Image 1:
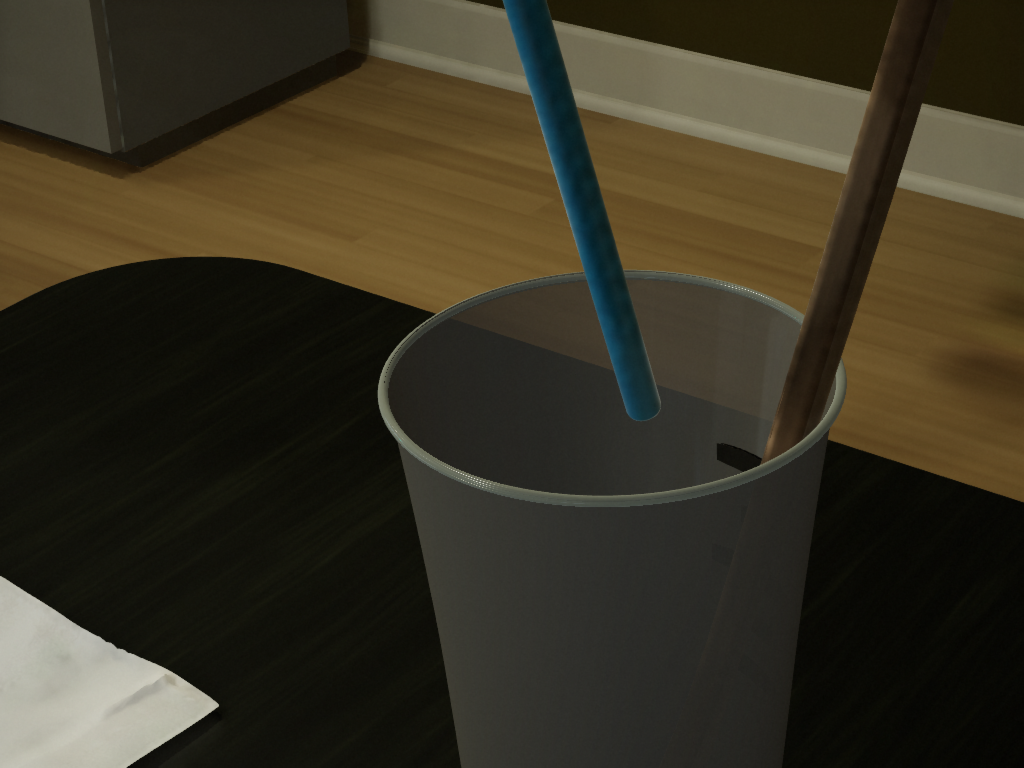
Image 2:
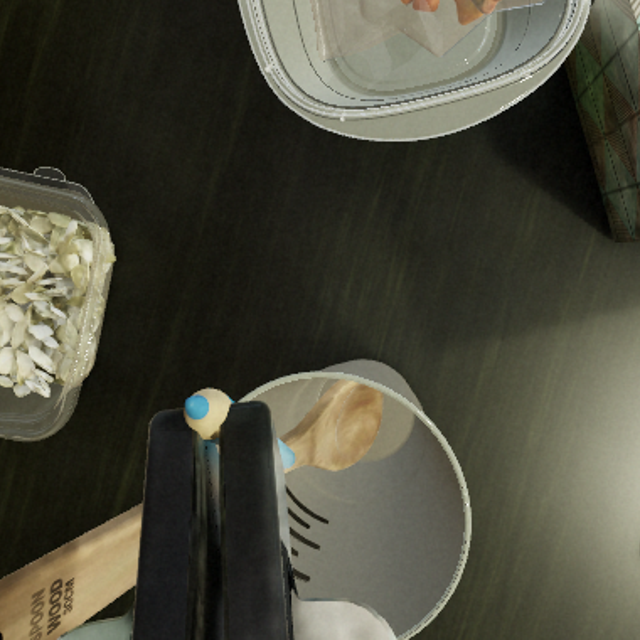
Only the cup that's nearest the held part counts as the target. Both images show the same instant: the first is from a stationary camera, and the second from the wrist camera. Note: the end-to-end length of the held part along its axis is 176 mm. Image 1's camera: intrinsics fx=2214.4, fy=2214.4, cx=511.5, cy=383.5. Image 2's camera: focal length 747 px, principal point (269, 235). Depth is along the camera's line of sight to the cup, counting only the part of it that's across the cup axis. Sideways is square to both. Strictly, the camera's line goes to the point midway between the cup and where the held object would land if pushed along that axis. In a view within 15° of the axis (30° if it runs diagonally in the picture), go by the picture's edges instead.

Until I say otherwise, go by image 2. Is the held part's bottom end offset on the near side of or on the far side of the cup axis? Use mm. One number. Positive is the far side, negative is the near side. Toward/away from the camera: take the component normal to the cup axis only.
-12.1
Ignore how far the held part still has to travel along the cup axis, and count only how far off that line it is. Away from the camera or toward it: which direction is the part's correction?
Away from the camera.
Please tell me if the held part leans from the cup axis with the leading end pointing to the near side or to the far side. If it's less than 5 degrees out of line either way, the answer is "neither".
Far side
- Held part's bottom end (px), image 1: (644, 410)
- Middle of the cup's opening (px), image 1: (610, 373)
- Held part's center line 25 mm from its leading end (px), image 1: (618, 320)
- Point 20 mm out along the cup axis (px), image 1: (608, 288)
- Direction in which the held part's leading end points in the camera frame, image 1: [0.24, 0.70, 0.67]
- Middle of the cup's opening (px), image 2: (326, 515)
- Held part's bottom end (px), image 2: (285, 458)
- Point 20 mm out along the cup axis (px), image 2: (318, 536)
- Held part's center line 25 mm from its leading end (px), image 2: (280, 455)
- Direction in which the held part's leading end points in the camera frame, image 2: [0.09, 0.32, 0.94]
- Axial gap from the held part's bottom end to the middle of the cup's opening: 4.3 mm
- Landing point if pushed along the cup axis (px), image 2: (287, 454)
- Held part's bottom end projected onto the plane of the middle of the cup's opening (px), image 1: (645, 429)
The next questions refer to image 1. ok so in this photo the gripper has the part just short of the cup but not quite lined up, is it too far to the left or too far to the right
too far to the right
